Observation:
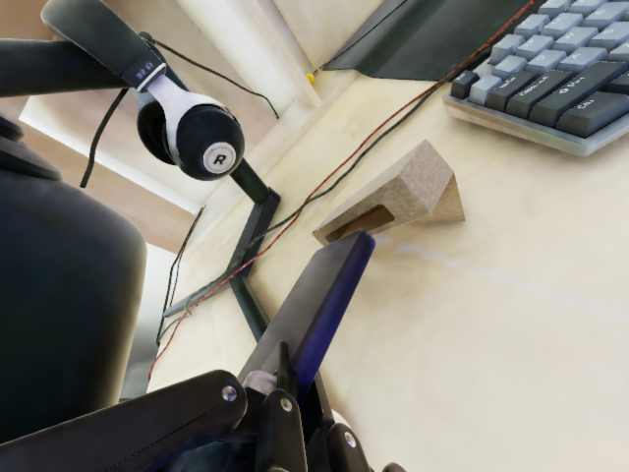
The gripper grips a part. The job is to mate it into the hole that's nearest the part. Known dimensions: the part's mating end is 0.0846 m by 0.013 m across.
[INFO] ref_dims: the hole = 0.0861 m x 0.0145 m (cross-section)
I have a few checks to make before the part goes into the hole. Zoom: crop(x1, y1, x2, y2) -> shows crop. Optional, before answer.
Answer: crop(250, 150, 450, 350)
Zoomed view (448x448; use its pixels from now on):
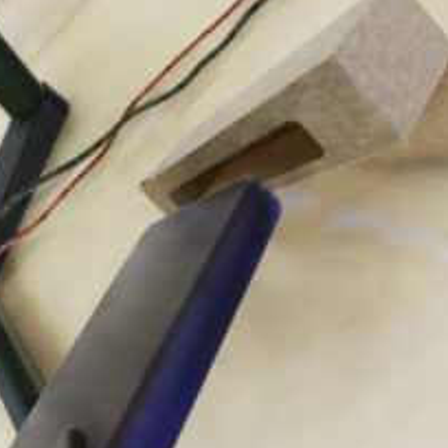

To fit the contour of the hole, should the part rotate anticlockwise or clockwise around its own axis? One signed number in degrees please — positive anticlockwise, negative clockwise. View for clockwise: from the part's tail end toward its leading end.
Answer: -1

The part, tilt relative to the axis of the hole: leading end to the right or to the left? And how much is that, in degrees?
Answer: Left, 8°

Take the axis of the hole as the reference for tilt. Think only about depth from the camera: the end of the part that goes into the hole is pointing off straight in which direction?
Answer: Toward the camera

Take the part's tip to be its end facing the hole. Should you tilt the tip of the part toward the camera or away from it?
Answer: away

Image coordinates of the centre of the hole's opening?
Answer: (226, 177)

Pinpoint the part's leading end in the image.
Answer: (203, 210)

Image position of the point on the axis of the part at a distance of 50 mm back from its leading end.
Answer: (131, 339)

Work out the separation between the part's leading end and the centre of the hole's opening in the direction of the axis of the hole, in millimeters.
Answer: 16 mm

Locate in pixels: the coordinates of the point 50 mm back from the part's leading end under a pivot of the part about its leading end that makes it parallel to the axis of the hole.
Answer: (113, 324)

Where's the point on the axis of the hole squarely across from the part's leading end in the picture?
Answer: (203, 208)

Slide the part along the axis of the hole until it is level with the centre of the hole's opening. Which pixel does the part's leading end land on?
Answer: (226, 180)
